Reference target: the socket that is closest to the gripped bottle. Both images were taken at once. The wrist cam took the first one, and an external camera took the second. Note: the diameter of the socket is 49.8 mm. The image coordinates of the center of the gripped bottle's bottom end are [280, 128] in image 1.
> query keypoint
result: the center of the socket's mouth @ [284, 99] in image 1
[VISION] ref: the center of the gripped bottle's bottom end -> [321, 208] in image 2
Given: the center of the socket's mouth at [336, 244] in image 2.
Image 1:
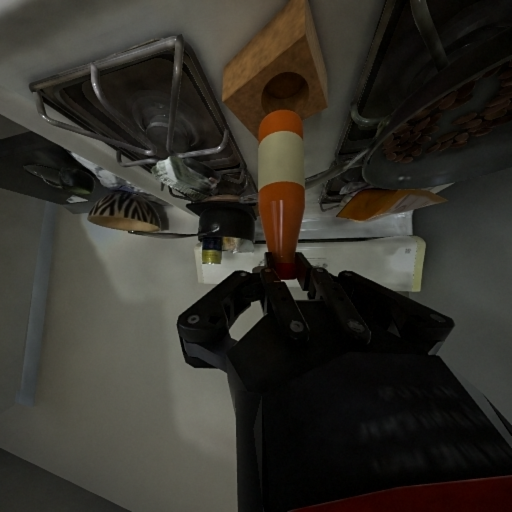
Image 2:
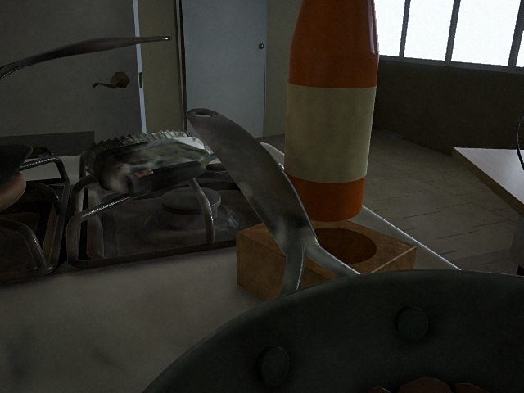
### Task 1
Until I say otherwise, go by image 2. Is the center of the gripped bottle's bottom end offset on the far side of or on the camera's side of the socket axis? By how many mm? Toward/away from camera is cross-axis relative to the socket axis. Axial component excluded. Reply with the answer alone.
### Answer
far side, 0.2 mm
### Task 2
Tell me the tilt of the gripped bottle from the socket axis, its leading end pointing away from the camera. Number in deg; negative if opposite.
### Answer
0
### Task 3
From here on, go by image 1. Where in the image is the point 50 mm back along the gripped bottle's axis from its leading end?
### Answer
[280, 171]
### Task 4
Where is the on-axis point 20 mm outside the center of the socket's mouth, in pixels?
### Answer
[284, 117]
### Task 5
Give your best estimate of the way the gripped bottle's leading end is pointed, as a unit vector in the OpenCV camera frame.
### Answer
[0.00, -1.00, 0.10]
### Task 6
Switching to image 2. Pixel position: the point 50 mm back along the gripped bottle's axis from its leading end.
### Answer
[327, 127]
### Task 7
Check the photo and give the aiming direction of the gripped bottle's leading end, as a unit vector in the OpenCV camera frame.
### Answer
[-0.02, 0.93, 0.36]
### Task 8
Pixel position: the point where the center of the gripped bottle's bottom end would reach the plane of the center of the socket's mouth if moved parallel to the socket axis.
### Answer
[319, 242]
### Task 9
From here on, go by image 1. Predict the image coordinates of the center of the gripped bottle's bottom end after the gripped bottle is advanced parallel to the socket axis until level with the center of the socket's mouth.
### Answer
[280, 108]
